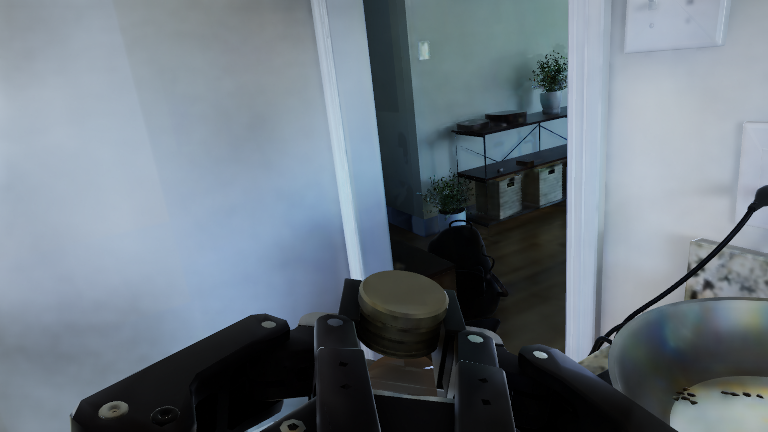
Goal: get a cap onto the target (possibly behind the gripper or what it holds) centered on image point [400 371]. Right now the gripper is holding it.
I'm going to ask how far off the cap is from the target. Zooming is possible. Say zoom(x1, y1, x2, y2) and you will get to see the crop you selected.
zoom(290, 260, 460, 430)
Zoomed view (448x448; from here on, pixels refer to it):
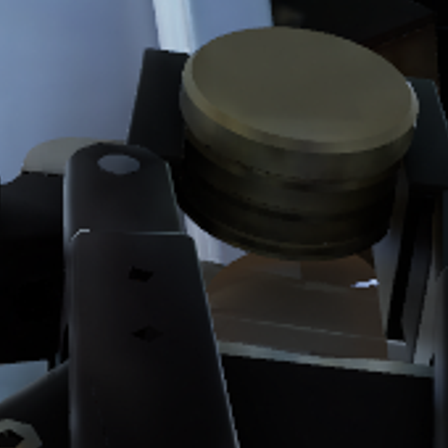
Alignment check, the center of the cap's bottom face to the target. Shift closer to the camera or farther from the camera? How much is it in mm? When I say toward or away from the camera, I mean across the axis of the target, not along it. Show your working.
Leading end at (283, 189), target at (292, 295)
Gap along the axis ≈ 16.4 mm
Pushed straight on, it lands at (295, 292)
Its miss has a component of 2.3 px farther from the camera
Scale that way ≈ 4.45 px/mm
Offset = 2.3 / 4.45 = 0.5 mm
Final answer: Closer, 0.5 mm
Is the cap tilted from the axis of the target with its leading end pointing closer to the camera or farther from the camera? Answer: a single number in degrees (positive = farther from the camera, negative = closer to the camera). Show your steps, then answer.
Leading end at (283, 189)
10 mm back along its center line: (294, 125)
If it were straight, that would be at (276, 123)
The difference has a component of 2.2 px closer to the camera
At about 3.7 px/mm, that's 2.2 / 3.7 = 0.6 mm
Its tail end leans asin(0.6 / 10) = 3° that way, so its leading end points farther from the camera
Final answer: 3
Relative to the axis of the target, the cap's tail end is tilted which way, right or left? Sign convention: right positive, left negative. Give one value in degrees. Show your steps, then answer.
Leading end at (283, 189)
10 mm back along its center line: (294, 125)
If it were straight, that would be at (276, 123)
The difference has a component of 17.6 px right
At about 7.56 px/mm, that's 17.6 / 7.56 = 2.3 mm
Its tail end leans asin(2.3 / 10) = 13° that way, so its leading end points left
Final answer: 13
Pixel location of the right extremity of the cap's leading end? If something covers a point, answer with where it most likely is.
(396, 198)
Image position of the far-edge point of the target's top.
(286, 242)
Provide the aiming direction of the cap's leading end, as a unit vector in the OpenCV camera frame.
[-0.13, 0.93, 0.35]
